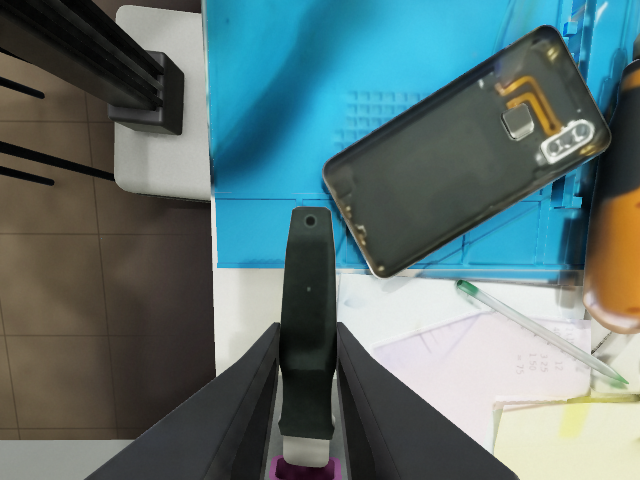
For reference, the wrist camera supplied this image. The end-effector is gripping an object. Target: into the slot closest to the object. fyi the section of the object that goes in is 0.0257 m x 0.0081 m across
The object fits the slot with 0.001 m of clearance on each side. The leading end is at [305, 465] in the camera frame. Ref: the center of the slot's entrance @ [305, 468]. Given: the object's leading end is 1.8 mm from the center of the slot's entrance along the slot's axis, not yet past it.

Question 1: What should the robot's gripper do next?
Turn the object 4.9° anticlockwise, as seen from its back end. Then slide it straight in.

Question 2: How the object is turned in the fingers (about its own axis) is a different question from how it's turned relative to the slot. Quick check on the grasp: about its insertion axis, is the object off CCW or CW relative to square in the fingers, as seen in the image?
CW

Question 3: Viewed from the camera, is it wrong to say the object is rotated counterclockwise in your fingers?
Yes

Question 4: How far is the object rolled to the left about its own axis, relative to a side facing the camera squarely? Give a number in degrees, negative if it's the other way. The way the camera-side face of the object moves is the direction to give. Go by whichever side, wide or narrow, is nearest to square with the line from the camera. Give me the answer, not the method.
6.3
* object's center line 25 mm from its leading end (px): [307, 416]
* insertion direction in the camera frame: [-0.04, 0.99, 0.11]
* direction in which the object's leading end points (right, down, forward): [-0.03, 0.99, 0.10]
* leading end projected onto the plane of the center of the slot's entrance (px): [305, 469]
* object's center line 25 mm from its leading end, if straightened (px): [307, 417]
